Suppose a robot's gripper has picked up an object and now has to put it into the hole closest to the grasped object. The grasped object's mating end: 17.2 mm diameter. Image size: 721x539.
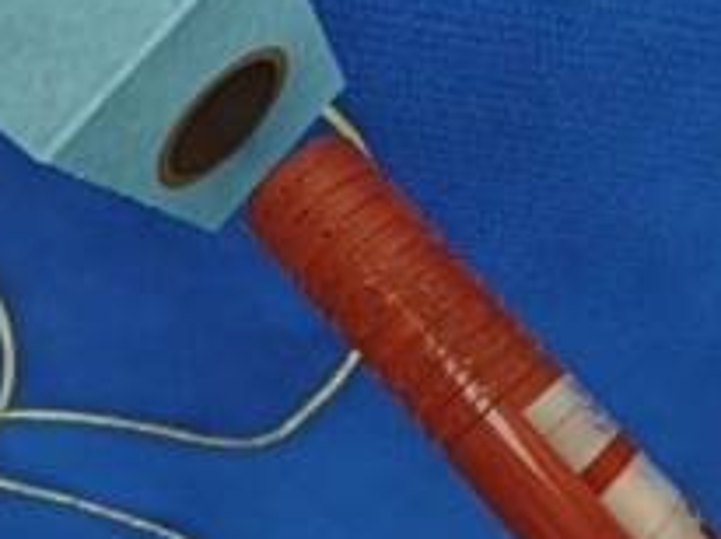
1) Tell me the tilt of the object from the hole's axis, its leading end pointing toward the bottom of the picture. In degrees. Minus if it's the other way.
-8
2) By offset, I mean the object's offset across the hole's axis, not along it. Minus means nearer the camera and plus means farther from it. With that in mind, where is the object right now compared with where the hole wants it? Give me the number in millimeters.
+2 mm
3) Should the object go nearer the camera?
Yes
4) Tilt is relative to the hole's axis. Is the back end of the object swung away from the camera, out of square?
No
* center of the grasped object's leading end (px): (297, 180)
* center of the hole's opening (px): (225, 119)
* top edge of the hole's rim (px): (275, 63)
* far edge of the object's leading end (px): (316, 197)
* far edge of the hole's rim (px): (245, 135)
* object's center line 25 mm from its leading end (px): (432, 330)
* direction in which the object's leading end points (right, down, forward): [-0.67, -0.72, 0.18]
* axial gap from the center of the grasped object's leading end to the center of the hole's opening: 11 mm
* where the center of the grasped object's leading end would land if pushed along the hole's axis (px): (230, 124)
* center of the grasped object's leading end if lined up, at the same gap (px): (294, 176)
